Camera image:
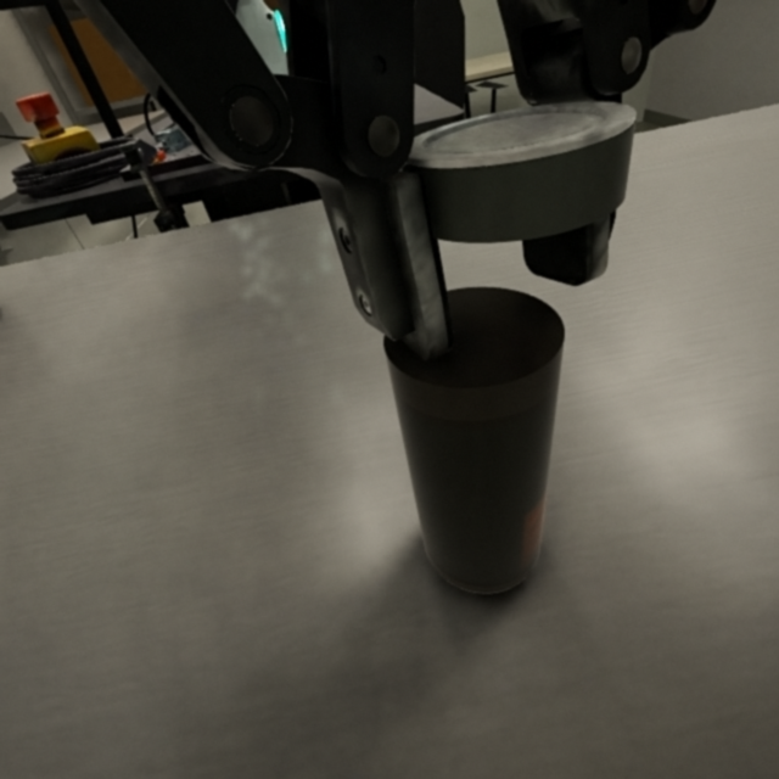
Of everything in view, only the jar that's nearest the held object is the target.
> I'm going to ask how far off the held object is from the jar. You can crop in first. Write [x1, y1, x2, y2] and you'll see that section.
[300, 60, 720, 480]
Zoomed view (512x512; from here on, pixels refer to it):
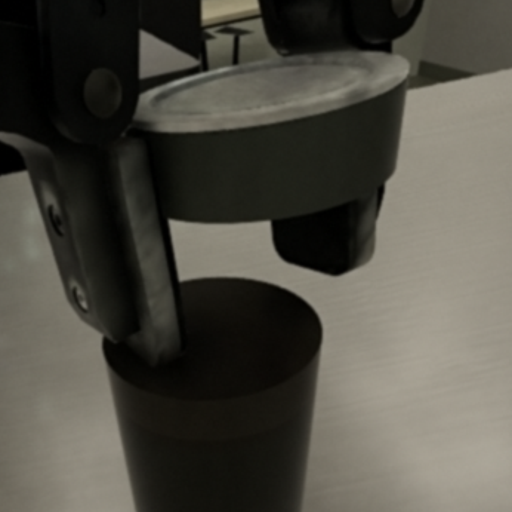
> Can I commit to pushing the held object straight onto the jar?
Not yet. Shift the held object 8.8 mm to the left and 6.8 mm nearer to the camera. Then slide it straight on.
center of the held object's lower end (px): [256, 173]
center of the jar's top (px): [207, 329]
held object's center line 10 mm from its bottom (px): [255, 105]
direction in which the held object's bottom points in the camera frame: [0.18, 0.77, 0.61]
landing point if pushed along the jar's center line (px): [254, 308]
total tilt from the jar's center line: 3 degrees
